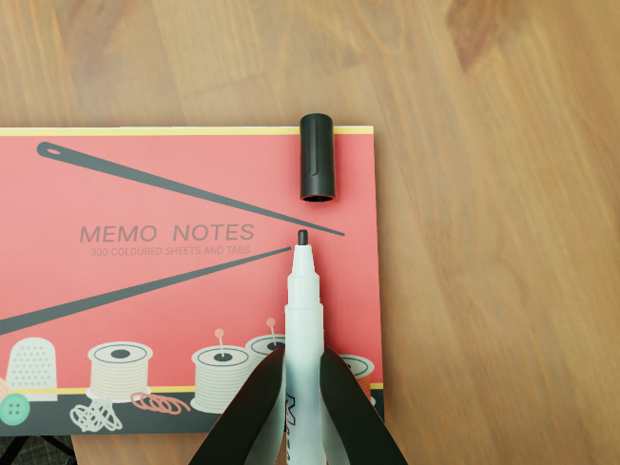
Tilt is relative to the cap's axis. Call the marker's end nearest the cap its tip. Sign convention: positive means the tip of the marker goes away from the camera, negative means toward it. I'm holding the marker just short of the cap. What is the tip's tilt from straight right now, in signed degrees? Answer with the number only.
-6
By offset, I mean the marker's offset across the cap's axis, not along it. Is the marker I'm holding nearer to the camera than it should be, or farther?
It's nearer than it should be.
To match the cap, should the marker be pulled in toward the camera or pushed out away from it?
Pushed out
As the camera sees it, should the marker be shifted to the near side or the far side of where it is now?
the far side
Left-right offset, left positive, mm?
6 mm
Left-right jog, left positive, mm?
-6 mm
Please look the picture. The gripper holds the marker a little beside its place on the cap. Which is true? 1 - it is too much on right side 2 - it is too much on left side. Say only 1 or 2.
2
